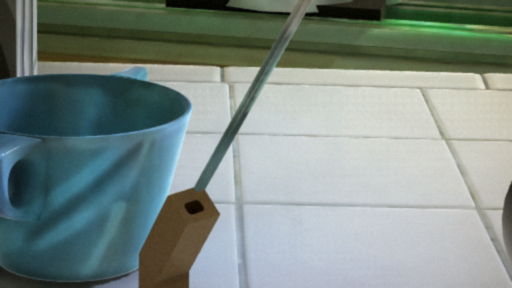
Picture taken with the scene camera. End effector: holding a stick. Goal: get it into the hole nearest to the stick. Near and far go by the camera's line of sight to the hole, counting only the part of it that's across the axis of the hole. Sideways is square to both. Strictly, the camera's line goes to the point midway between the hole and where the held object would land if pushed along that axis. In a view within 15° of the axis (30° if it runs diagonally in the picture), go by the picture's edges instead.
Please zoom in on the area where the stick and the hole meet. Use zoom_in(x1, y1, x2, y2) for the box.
zoom_in(150, 140, 250, 240)
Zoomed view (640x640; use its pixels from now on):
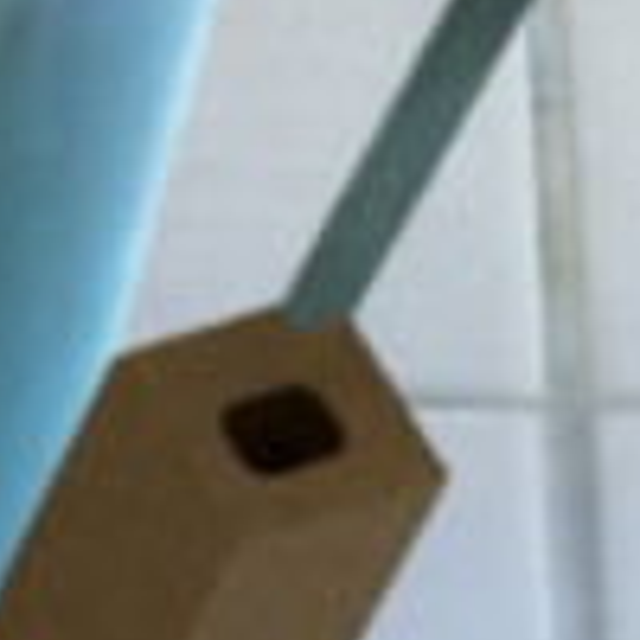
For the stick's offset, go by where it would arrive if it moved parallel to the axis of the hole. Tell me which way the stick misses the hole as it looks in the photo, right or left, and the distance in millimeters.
Left, 1.5 millimeters
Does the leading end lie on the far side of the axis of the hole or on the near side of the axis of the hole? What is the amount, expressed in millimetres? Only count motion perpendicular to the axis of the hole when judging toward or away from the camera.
Far side, 1.3 mm
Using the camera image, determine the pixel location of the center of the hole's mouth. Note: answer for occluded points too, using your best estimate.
[283, 430]
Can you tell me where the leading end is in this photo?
[318, 306]
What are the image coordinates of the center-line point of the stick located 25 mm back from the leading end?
[467, 42]
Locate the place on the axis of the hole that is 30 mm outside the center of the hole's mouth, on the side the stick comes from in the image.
[449, 113]
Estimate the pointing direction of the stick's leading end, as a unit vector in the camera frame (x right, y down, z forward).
[-0.34, 0.58, 0.74]
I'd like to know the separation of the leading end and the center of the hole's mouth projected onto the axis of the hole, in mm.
9.4 mm
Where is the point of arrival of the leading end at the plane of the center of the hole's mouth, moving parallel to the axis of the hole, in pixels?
[267, 403]
